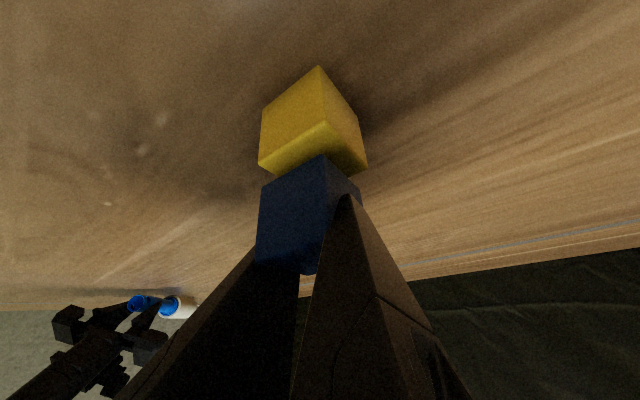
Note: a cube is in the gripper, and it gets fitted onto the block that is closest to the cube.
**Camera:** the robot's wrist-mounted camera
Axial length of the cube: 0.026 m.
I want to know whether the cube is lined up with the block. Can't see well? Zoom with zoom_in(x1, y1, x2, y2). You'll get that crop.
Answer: zoom_in(170, 50, 420, 300)
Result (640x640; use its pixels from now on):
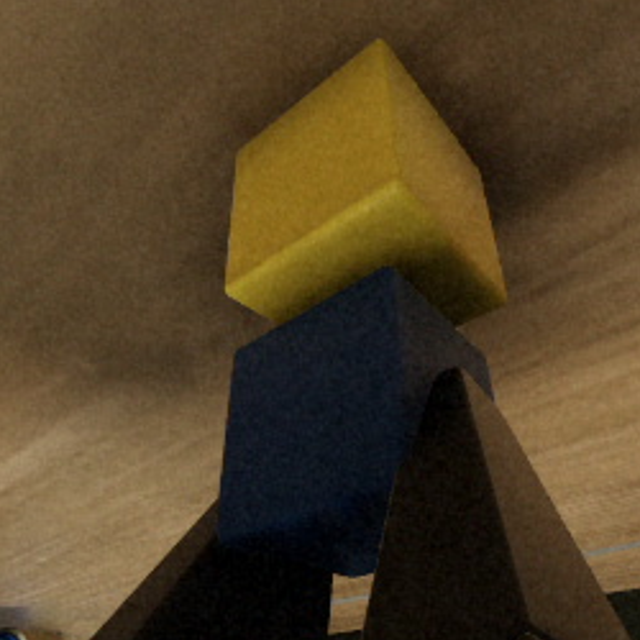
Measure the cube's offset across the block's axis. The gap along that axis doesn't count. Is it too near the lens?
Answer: No
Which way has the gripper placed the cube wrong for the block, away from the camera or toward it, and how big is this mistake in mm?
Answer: Away from the camera, 5.5 mm.
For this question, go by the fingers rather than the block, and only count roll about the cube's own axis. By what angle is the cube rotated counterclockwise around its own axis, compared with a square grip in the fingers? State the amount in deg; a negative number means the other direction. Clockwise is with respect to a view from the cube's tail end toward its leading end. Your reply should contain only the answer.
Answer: 0
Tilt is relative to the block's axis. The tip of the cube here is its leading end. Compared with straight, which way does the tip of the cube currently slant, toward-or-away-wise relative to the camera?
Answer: Away from the camera
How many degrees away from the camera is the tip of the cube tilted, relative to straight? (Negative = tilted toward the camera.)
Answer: 3°
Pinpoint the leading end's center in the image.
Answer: (363, 352)
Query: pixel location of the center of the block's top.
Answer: (372, 301)
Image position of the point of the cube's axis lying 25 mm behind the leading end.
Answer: (373, 535)
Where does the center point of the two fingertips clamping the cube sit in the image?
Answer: (379, 420)
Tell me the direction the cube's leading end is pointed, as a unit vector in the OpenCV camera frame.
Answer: [-0.06, -0.84, 0.53]
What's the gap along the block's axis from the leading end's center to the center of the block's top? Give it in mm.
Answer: 4.4 mm
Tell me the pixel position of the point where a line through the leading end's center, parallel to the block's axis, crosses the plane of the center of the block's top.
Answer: (361, 325)
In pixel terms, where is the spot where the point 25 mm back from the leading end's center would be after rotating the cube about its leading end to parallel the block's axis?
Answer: (374, 538)
